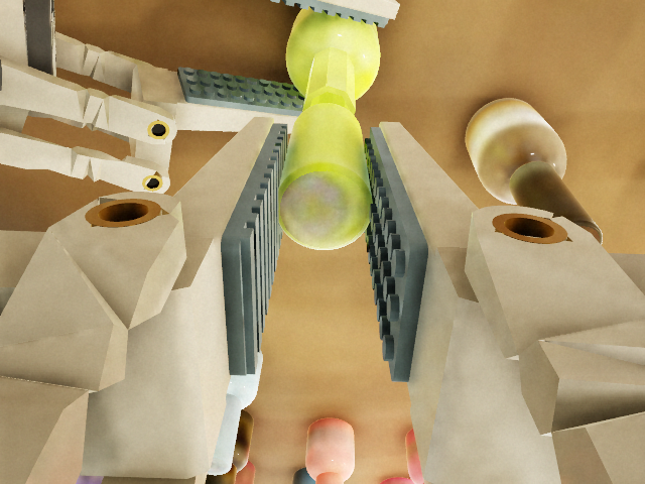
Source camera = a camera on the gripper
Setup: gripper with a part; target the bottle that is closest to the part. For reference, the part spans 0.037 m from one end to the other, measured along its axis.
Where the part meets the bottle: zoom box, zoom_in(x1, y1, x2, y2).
zoom_in(210, 10, 450, 250)
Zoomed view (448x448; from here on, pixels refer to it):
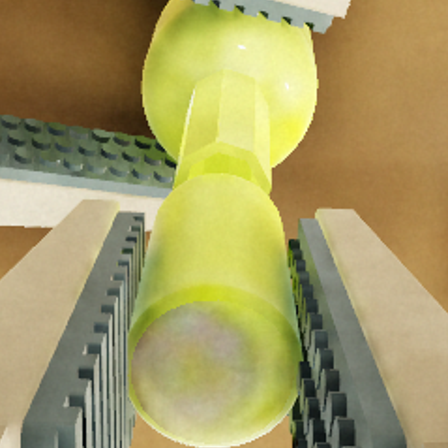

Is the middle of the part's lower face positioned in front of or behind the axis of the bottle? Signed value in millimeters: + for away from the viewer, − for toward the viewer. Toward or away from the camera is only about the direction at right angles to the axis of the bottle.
4

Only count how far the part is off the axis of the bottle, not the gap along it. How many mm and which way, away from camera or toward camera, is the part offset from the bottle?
4 mm away from the camera.

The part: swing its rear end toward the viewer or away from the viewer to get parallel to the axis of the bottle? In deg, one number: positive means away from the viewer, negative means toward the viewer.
4
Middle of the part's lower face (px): (217, 236)
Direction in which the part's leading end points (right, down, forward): [0.02, -0.54, 0.84]
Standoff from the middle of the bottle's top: 5 mm
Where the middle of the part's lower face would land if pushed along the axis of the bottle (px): (218, 219)
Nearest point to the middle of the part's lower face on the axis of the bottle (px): (220, 205)
